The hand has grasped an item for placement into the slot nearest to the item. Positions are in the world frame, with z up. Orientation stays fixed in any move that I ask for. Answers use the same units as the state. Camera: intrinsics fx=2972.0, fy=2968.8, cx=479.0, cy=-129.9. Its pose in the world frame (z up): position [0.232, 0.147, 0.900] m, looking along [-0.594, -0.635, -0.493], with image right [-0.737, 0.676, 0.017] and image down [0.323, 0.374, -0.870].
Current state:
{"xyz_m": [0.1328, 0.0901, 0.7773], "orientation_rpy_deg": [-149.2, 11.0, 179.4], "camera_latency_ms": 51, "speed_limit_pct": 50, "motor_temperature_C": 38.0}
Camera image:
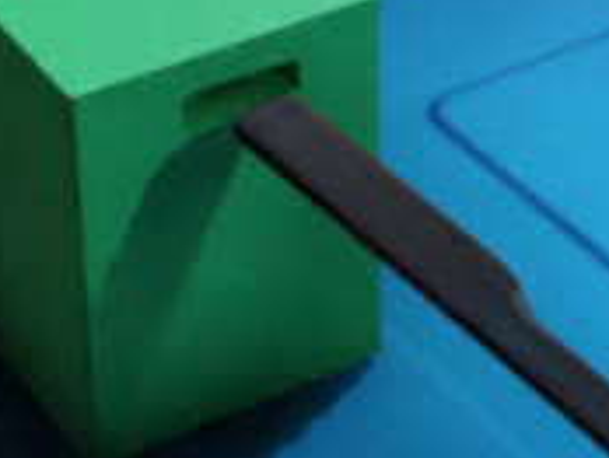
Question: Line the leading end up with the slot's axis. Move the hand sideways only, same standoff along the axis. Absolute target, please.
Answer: [0.1327, 0.0901, 0.7769]
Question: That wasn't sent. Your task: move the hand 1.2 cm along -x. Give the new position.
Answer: [0.1208, 0.0901, 0.7773]
